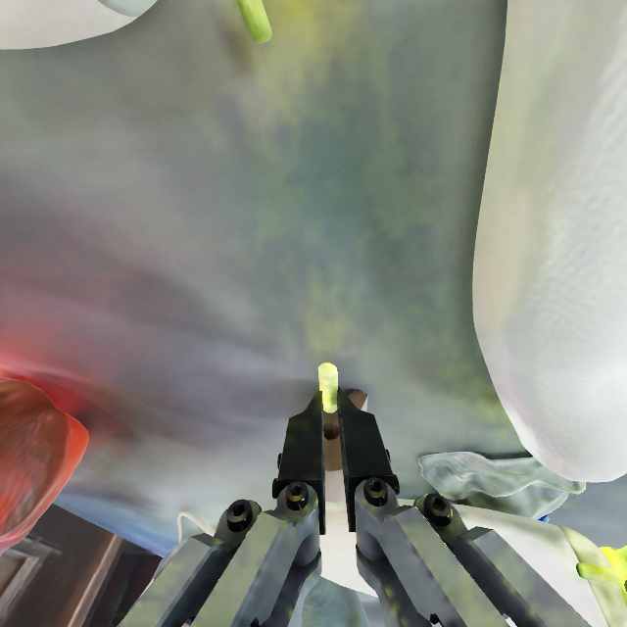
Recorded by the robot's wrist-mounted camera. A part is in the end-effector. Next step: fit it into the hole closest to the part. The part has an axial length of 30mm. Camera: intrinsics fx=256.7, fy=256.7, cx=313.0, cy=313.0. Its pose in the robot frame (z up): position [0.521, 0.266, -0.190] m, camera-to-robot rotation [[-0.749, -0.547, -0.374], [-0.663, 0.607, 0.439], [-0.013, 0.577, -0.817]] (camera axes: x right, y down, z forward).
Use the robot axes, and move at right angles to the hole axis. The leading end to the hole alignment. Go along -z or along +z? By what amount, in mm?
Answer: +z, 2 mm

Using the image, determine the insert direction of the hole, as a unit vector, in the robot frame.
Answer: [-0.71, 0.71, 0.00]

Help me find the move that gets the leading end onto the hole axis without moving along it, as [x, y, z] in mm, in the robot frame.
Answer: [0.2, 0.2, 1.6]

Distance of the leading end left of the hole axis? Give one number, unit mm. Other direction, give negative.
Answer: 0

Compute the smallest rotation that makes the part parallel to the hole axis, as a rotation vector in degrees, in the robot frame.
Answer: [0, 0, 0]

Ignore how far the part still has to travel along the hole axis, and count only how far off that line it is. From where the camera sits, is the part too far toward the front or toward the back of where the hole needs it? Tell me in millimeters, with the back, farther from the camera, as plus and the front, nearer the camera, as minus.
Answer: +2 mm
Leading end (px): [330, 407]
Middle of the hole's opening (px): [330, 431]
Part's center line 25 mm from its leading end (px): [328, 374]
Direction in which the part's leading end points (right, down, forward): [0.07, 0.82, 0.57]
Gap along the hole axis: 19 mm
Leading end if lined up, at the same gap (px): [329, 410]
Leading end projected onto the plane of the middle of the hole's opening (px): [330, 428]
